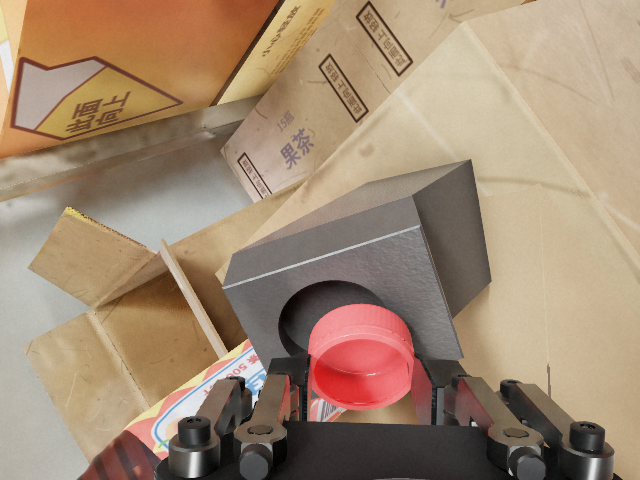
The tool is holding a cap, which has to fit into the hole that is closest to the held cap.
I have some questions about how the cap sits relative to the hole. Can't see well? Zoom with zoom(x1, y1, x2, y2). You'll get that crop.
zoom(250, 190, 510, 450)
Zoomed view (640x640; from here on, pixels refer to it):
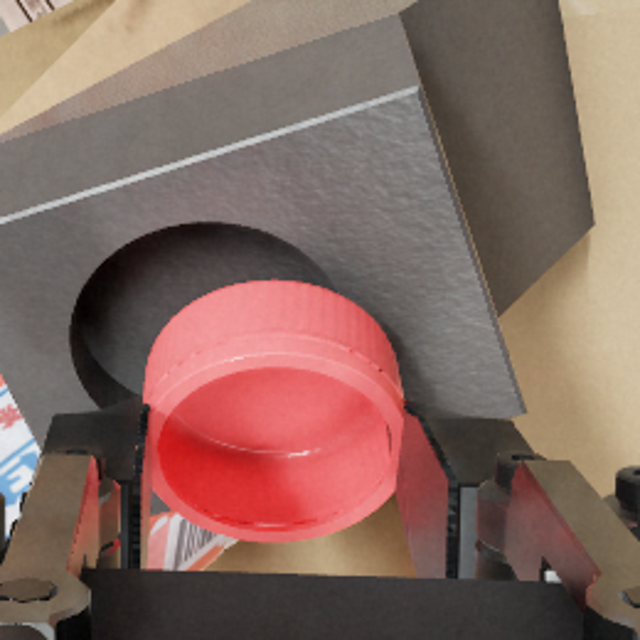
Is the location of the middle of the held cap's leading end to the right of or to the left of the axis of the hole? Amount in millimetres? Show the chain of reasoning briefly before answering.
Leading end at (270, 368), hole at (208, 342)
Gap along the axis ≈ 3.7 mm
Pushed straight in, it lands at (269, 354)
Its miss has a component of 60.7 px right
Scale that way ≈ 6.31 px/mm
Offset = 60.7 / 6.31 = 9.6 mm
=> Right, 9.6 mm
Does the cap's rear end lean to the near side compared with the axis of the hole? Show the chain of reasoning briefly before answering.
Leading end at (270, 368)
10 mm back along its center line: (273, 415)
If it were straight, that would be at (273, 408)
The difference has a component of 6.6 px to the far side
At about 5.32 px/mm, that's 6.6 / 5.32 = 1.2 mm
Its rear end leans asin(1.2 / 10) = 7° that way, so its leading end points to the near side
=> No
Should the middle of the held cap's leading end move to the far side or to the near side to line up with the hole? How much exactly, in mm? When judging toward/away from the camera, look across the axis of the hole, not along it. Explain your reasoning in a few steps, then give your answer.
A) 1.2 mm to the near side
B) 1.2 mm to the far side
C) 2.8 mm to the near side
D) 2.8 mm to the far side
Leading end at (270, 368), hole at (208, 342)
Gap along the axis ≈ 3.7 mm
Pushed straight in, it lands at (269, 354)
Its miss has a component of 14.6 px to the far side
Scale that way ≈ 5.18 px/mm
Offset = 14.6 / 5.18 = 2.8 mm
=> C
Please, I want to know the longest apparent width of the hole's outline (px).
278 px
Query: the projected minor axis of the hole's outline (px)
229 px
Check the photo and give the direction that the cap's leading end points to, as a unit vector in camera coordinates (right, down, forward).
[0.02, -0.56, 0.83]
